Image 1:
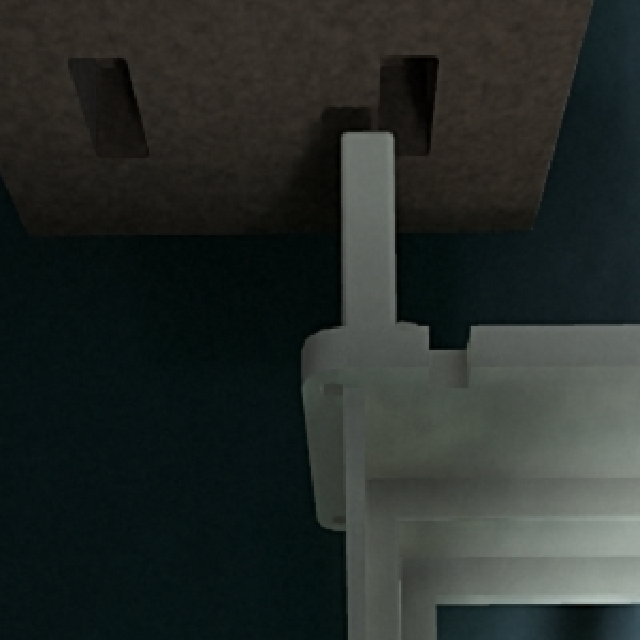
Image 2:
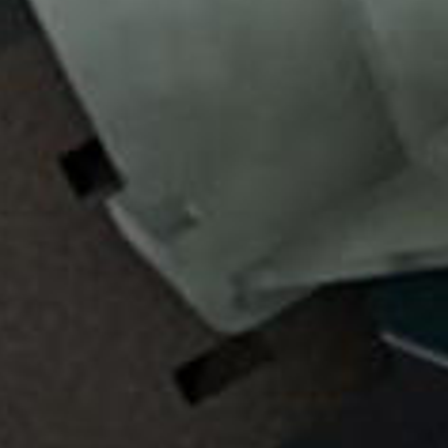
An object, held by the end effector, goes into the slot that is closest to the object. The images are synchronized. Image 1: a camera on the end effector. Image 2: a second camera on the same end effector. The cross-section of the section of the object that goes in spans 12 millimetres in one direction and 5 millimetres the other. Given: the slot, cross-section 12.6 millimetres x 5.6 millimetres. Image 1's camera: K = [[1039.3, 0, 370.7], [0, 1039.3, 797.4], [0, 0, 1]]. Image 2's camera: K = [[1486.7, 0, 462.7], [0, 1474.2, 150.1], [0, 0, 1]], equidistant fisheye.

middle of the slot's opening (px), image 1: (406, 108)
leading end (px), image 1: (367, 173)
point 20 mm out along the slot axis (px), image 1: (413, 293)
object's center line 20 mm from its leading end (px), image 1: (368, 361)
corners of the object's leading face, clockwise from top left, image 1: (340, 129), (393, 128), (390, 213), (343, 213)
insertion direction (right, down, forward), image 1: [-0.03, -0.99, 0.13]
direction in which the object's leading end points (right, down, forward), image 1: [-0.01, -0.99, 0.12]
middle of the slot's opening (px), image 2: (118, 151)
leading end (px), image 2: (162, 189)
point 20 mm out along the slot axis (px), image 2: (172, 202)
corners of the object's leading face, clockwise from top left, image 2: (103, 198), (200, 141), (219, 180), (124, 236)
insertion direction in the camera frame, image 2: [-0.47, -0.24, 0.85]
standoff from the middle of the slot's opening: 6 mm
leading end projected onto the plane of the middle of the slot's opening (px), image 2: (147, 175)
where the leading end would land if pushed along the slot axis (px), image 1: (365, 122)
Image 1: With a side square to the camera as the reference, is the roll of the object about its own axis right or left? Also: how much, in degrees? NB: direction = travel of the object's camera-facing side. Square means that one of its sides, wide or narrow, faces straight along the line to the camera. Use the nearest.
1° right
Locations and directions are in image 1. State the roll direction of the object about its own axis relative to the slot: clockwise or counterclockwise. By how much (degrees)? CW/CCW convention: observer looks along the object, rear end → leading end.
1° counterclockwise
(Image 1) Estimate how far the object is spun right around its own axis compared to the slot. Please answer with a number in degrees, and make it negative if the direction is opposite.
-1
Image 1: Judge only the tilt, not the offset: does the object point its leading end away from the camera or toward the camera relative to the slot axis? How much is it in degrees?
1° toward
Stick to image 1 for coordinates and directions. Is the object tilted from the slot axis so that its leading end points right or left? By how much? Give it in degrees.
1° right
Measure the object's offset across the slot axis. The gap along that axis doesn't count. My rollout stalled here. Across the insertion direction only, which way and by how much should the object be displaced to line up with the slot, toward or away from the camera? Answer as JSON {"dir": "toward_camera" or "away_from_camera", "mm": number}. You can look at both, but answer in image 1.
{"dir": "toward_camera", "mm": 1}
